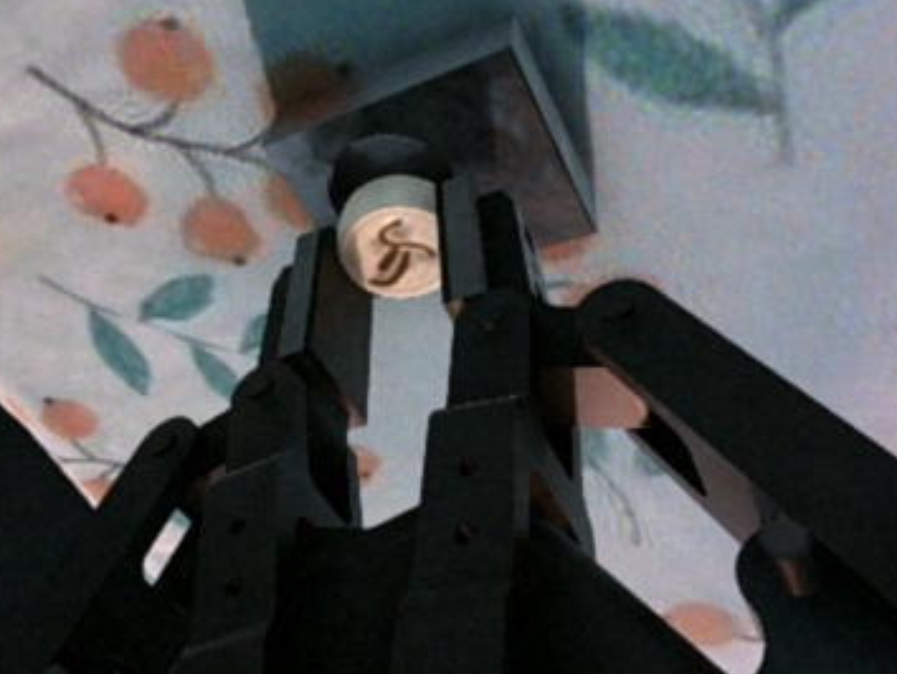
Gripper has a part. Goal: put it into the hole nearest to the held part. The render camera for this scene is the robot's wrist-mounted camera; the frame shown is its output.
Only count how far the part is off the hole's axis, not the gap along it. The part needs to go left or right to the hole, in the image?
Left

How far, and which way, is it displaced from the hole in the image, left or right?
3.0 mm right

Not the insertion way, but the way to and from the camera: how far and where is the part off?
4.1 mm too far from the camera

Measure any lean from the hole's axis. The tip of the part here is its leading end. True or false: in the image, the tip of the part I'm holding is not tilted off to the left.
False

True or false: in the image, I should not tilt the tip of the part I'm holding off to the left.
True

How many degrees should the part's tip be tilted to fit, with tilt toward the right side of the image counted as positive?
8°
